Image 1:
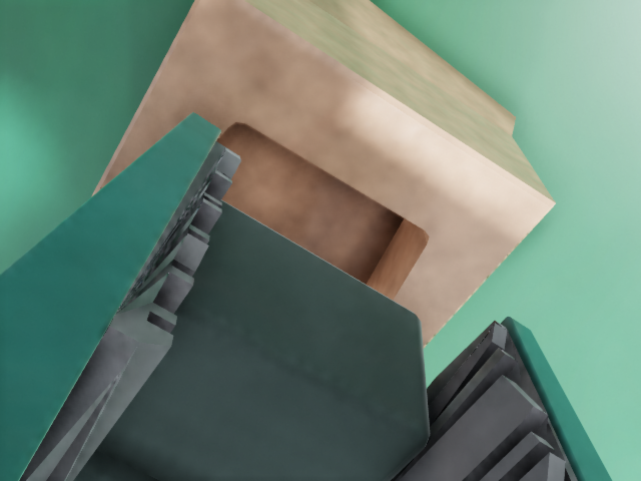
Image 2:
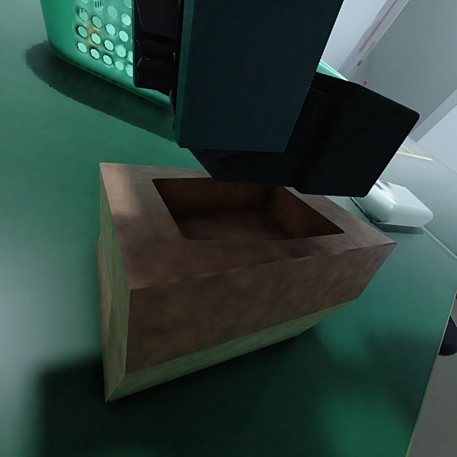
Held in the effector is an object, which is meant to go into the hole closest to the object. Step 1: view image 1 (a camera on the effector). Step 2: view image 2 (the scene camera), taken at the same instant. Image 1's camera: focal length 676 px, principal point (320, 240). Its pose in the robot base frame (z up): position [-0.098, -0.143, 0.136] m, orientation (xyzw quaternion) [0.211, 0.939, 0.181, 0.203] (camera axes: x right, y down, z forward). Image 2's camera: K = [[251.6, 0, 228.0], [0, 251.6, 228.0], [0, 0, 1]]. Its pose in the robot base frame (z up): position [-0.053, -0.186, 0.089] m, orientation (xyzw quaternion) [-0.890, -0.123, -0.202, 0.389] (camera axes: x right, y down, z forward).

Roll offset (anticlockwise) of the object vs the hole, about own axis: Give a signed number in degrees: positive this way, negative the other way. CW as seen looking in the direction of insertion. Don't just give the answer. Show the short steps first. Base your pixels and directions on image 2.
Across its leading end, its midline runs from (188, 152) to (323, 170)
Matched to the hole, that would run from (187, 152) to (323, 171)
So it's rolled about 0°
=> 0

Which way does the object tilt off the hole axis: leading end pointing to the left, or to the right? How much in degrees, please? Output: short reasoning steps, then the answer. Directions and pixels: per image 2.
Leading end at (268, 163)
10 mm back along its center line: (279, 136)
If it were straight, that would be at (277, 135)
The difference has a component of 2.0 px to the right
At about 2.94 px/mm, that's 2.0 / 2.94 = 0.7 mm
Its tail end leans asin(0.7 / 10) = 4° that way, so its leading end points to the left
=> Left, 4°

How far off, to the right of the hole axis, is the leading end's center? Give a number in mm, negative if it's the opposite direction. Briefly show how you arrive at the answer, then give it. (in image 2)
Leading end at (268, 163), hole at (246, 203)
Gap along the axis ≈ 16.4 mm
Pushed straight in, it lands at (254, 203)
Its miss has a component of 7.4 px to the right
Scale that way ≈ 2.56 px/mm
Offset = 7.4 / 2.56 = 2.9 mm
=> 2.9

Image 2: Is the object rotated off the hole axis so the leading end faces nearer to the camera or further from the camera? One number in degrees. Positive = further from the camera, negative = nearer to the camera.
1

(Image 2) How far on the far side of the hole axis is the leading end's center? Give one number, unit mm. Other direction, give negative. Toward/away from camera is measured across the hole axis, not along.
2.4

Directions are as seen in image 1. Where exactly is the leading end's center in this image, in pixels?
(222, 383)

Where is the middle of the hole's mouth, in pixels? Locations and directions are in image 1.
(244, 311)

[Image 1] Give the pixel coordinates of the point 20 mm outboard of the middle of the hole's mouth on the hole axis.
(230, 383)

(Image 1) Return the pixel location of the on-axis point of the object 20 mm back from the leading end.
(193, 478)

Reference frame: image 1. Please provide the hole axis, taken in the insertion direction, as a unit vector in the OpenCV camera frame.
[0.01, -0.50, 0.87]

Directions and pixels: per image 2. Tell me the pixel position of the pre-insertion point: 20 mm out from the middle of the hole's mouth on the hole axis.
(262, 152)

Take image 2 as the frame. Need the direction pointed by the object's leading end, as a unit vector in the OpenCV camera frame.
[-0.30, 0.79, 0.53]

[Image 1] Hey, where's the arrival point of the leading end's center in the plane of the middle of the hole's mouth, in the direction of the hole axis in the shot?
(234, 324)

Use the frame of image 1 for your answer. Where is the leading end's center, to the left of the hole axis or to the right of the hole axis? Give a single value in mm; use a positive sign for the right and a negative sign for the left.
-1.3

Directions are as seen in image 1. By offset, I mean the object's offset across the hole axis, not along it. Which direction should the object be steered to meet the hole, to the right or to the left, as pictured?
It should be steered to the right.
